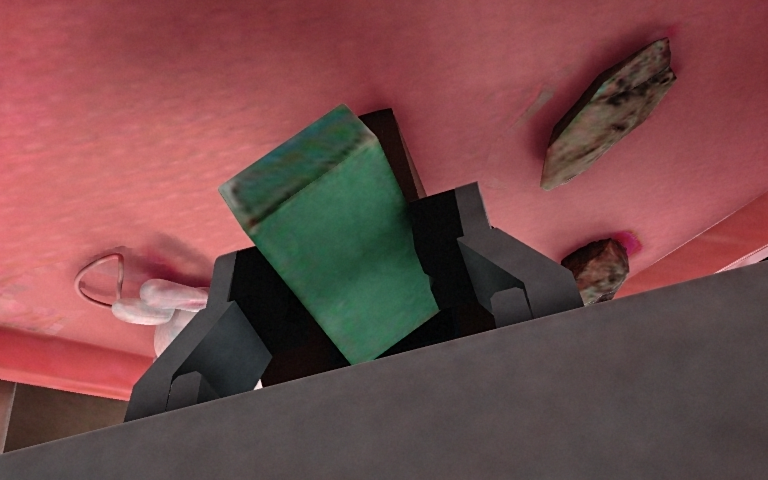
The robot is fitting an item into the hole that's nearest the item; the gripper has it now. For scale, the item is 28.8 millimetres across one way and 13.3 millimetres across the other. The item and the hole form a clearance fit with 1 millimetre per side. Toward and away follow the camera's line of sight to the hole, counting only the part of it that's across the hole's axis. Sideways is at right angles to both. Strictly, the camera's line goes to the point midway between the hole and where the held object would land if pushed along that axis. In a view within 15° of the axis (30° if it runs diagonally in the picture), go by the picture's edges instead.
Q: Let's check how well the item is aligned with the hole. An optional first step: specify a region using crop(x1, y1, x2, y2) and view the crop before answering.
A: crop(210, 90, 510, 390)
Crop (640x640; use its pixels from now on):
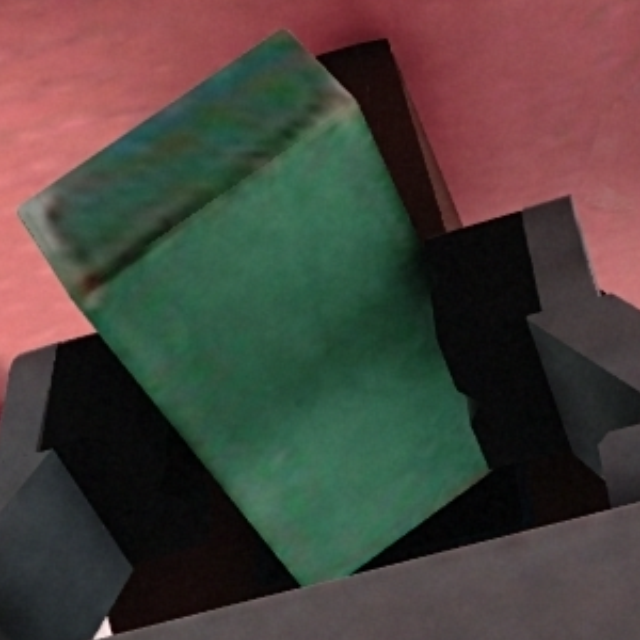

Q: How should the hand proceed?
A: Turn the item 27° clockwise, as seen from its rear end. Then guide it straight in.

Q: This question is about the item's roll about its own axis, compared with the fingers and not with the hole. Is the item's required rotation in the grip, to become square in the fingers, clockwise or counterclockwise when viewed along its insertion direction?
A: Clockwise

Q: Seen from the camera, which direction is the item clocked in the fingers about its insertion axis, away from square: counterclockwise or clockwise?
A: counterclockwise

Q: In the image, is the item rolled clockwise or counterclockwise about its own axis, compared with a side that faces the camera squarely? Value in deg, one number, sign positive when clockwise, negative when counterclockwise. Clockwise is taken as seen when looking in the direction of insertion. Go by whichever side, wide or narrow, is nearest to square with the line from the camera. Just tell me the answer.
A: -5
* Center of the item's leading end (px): (387, 489)
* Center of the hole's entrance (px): (387, 494)
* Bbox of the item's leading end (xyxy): [260, 382, 518, 603]
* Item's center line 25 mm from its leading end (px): (319, 379)
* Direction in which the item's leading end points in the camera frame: [0.29, 0.55, 0.79]
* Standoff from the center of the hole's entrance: 1.1 mm
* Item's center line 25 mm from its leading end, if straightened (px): (320, 380)
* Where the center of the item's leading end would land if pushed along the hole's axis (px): (390, 494)
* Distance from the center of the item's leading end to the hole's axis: 0.3 mm
